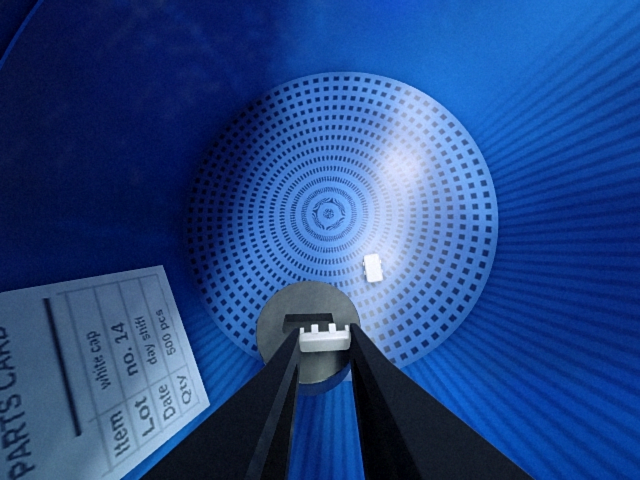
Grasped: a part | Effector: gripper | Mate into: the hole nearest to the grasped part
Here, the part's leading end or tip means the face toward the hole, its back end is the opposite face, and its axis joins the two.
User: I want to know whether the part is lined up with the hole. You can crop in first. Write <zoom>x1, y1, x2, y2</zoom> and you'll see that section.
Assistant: <zoom>220, 280, 400, 460</zoom>
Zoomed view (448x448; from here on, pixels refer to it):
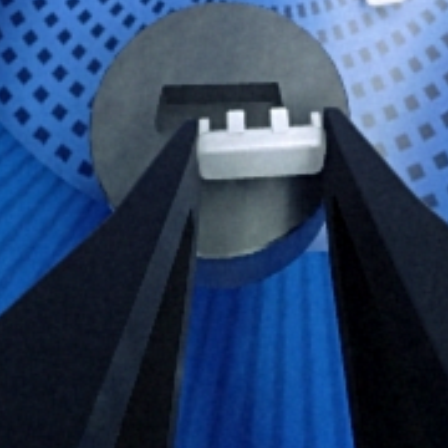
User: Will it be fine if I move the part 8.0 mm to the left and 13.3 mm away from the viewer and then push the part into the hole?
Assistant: Yes. It's already straight, so go ahead.
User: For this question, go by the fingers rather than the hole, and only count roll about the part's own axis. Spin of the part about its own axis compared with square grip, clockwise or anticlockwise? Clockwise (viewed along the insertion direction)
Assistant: Anticlockwise
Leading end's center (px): [260, 162]
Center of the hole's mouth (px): [220, 106]
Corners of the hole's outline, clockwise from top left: [158, 85], [282, 82], [285, 129], [154, 133]
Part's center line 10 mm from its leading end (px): [260, 140]
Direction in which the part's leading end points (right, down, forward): [0.01, 0.73, 0.68]
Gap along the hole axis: 2.7 mm
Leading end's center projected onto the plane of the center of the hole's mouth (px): [260, 167]
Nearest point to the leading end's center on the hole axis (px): [219, 101]
